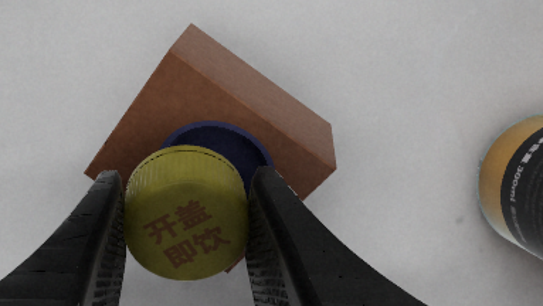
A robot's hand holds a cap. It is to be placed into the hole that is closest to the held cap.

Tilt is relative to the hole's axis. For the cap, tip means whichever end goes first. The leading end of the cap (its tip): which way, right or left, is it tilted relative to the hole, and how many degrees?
Left, 12°
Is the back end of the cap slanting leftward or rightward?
It slants rightward.
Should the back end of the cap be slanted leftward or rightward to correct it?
It should be slanted leftward.
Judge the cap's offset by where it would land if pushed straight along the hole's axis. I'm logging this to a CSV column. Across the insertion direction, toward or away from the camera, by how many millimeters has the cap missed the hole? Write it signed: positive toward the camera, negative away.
0.8
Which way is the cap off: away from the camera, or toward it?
toward
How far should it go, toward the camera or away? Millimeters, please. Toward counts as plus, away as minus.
-0.8 mm
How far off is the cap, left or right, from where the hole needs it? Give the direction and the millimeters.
5.5 mm left
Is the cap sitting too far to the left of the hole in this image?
Yes
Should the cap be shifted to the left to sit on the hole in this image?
No
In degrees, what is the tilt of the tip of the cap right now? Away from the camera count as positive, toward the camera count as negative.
+4°
